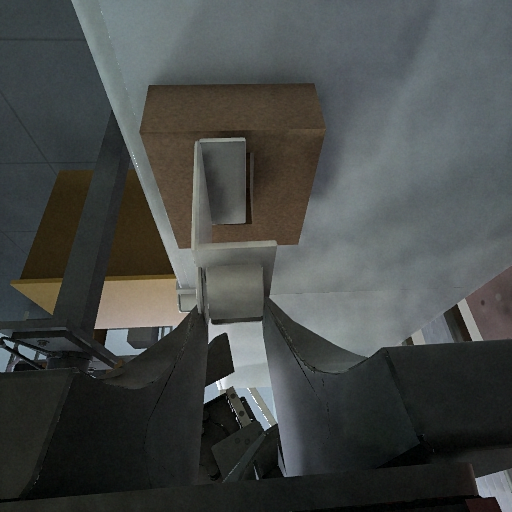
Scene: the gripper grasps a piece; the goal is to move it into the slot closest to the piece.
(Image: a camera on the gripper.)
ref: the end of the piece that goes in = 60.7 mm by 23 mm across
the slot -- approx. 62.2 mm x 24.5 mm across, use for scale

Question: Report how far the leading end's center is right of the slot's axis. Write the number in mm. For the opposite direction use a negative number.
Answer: -4.9

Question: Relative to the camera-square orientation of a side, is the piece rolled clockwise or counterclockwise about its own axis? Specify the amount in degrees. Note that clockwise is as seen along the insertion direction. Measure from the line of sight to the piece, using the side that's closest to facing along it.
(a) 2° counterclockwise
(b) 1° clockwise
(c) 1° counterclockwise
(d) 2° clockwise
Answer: a

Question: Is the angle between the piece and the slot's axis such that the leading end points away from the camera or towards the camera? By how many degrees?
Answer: 0°

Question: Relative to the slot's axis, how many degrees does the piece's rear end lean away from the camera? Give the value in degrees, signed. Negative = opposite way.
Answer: 0

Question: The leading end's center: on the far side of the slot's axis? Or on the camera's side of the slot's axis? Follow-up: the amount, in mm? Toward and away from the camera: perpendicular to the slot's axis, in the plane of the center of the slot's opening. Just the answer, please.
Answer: camera's side, 20.4 mm

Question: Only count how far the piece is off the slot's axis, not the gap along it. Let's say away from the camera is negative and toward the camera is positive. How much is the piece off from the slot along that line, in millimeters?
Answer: +20.4 mm

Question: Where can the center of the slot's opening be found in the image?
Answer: [232, 193]

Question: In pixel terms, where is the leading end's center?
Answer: [223, 185]

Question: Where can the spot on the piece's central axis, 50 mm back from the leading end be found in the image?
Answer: [226, 267]

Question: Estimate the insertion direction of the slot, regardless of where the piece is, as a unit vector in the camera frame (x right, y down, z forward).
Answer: [-0.06, -0.85, 0.52]

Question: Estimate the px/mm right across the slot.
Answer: 1.7

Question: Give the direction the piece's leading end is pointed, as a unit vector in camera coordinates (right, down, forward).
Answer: [-0.08, -0.85, 0.52]

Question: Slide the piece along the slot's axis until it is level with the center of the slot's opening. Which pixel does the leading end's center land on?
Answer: [223, 168]
